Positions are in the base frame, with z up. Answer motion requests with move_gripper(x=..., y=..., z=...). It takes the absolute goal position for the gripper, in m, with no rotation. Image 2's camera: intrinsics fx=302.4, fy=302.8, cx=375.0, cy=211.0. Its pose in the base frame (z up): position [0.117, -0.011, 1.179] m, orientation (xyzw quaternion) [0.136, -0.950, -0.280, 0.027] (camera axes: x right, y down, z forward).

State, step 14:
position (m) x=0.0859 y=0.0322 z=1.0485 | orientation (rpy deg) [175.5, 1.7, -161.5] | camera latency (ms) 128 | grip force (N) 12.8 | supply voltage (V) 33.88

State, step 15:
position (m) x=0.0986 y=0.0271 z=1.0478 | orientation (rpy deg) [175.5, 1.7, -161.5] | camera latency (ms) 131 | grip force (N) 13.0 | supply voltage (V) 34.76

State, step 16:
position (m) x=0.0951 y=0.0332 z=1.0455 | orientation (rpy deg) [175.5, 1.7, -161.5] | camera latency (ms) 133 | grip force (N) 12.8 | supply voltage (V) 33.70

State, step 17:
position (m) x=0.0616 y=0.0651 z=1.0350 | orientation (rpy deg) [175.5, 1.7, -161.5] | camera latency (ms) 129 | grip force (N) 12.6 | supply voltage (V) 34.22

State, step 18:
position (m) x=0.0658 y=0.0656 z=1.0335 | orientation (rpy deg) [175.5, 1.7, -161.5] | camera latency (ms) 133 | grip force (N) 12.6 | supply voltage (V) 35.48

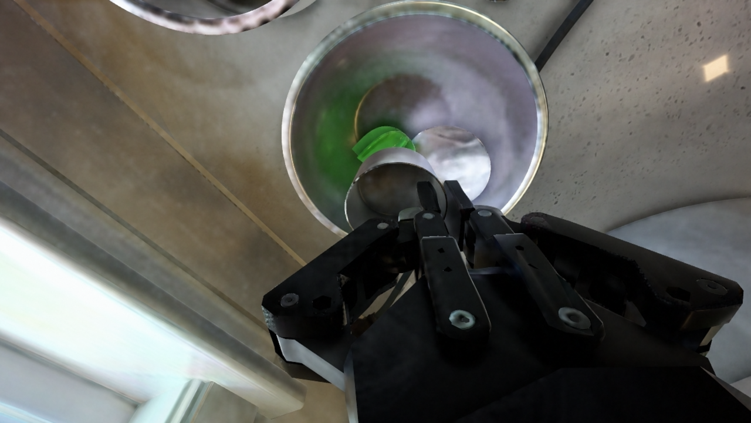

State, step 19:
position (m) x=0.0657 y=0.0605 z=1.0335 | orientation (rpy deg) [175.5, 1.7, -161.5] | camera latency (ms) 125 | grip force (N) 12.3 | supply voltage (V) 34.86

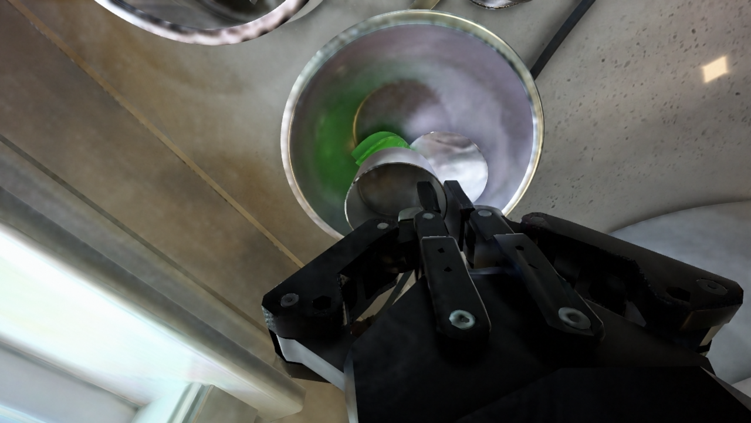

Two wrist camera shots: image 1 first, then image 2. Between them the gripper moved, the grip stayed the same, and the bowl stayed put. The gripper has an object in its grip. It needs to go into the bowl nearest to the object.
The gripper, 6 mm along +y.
move_gripper(x=0.0657, y=0.0665, z=1.0335)
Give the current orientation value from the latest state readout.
[175.5, 1.7, -161.5]
